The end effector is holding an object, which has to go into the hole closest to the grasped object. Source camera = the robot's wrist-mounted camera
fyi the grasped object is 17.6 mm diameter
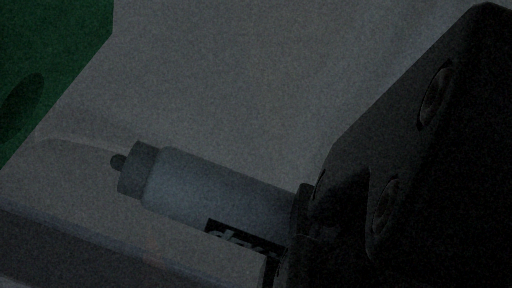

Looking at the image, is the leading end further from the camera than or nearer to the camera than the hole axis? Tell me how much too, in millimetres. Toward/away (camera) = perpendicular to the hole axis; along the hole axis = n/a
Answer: 3 mm further
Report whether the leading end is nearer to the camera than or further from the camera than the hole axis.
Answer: Further
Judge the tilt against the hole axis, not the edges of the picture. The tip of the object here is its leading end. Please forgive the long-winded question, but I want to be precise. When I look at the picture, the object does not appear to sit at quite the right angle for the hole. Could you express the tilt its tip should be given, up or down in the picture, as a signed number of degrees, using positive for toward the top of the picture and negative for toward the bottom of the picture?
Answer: +8°
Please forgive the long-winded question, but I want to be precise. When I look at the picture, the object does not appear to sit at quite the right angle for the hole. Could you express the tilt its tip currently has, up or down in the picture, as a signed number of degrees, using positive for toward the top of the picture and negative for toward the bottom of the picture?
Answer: -8°
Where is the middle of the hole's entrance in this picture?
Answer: (19, 108)
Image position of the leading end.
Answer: (110, 159)
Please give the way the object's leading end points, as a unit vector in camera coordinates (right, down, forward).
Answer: [-0.93, -0.36, -0.01]
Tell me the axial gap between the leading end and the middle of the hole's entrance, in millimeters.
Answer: 26
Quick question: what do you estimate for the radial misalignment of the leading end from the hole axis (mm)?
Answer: 3
